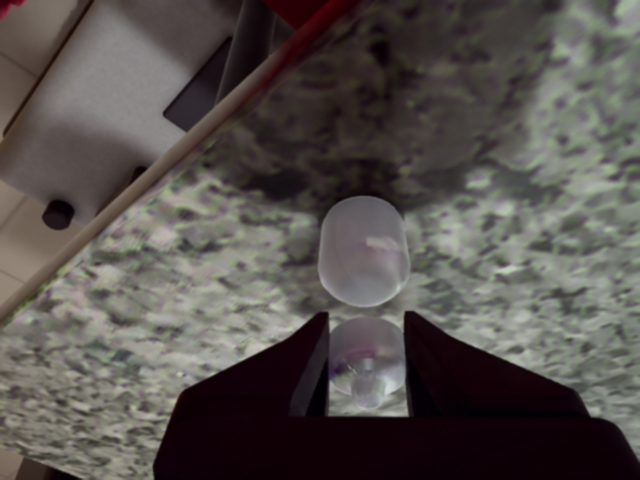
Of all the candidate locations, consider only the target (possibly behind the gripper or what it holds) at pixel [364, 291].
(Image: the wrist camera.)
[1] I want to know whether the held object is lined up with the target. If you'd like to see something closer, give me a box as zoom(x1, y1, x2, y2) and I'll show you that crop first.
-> zoom(240, 210, 470, 440)
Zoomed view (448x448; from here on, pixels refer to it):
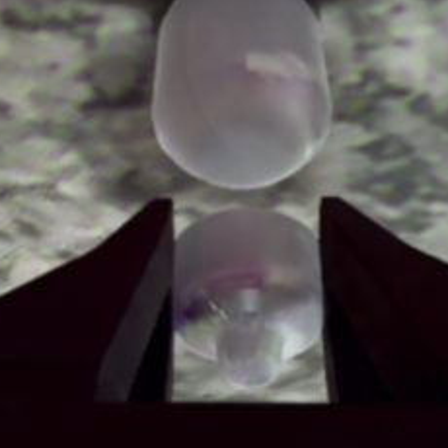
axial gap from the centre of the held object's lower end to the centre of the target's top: 17.2 mm
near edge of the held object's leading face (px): (244, 204)
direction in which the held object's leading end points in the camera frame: [0.03, -0.69, 0.72]
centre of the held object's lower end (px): (246, 252)
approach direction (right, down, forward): [0.03, -0.70, 0.71]
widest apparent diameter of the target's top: 106 px
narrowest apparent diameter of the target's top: 69 px
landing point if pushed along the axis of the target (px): (243, 165)
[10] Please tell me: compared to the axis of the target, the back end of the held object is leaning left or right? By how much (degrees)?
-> 0°
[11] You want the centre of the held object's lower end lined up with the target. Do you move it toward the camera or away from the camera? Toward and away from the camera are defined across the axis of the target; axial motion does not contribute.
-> toward
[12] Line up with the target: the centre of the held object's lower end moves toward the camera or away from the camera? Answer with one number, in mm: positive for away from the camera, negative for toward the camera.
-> -1.7
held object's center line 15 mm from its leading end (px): (249, 338)
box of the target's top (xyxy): [190, 123, 296, 192]
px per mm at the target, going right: 6.3
